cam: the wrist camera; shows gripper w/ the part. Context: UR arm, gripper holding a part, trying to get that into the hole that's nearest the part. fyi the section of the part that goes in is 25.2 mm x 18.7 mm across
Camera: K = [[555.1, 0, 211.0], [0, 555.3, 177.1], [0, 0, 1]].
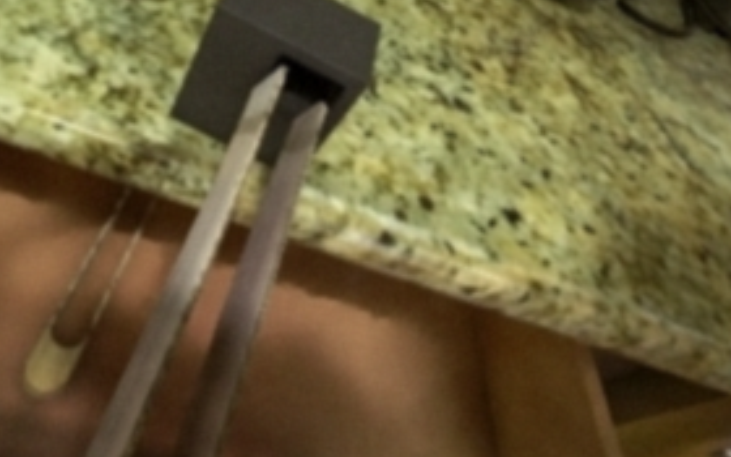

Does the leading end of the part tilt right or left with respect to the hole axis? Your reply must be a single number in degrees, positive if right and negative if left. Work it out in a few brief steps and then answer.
Leading end at (290, 95)
50 mm back along its center line: (257, 183)
If it were straight, that would be at (260, 183)
The difference has a component of 2.9 px left
At about 2.96 px/mm, that's 2.9 / 2.96 = 1.0 mm
Its back end leans asin(1.0 / 50) = 1° that way, so its leading end points right
=> 1
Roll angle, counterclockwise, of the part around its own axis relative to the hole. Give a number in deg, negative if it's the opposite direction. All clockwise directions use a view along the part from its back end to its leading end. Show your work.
Across its leading end, its midline runs from (268, 75) to (312, 115)
Matched to the hole, that would run from (263, 81) to (318, 110)
So it's rolled about 18° clockwise
=> -18
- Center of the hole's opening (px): (300, 90)
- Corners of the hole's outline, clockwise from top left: (280, 53), (346, 87), (318, 124), (257, 93)
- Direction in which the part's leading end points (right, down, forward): [0.32, -0.69, 0.65]
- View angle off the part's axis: 39 deg
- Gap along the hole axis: 2.2 mm
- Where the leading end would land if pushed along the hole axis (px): (291, 92)
